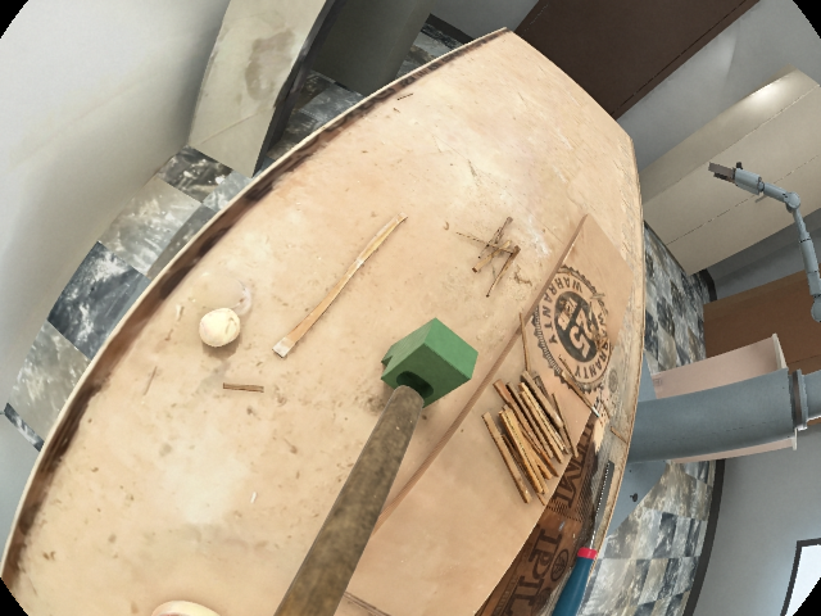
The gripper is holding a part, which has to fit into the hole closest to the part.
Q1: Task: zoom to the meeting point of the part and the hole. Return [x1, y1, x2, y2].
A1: [330, 350, 520, 540]
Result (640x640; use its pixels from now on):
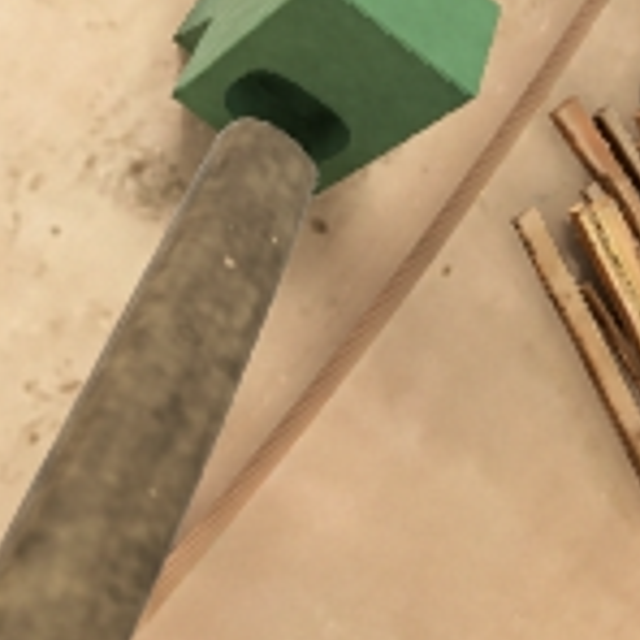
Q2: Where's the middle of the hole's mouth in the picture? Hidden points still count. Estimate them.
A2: [286, 118]
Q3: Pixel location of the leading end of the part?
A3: [270, 150]
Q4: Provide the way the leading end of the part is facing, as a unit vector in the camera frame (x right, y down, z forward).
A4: [0.28, -0.44, 0.86]
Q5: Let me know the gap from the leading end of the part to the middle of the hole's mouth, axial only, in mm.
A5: 10
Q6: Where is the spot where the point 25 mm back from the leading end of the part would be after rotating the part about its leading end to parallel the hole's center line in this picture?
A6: [232, 235]
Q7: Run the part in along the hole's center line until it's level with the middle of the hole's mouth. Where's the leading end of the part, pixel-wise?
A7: [284, 118]
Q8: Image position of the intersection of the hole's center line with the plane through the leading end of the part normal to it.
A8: [272, 150]
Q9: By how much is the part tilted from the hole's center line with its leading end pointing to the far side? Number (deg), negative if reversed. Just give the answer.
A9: +9.2
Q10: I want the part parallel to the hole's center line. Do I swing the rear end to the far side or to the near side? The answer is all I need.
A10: Far side
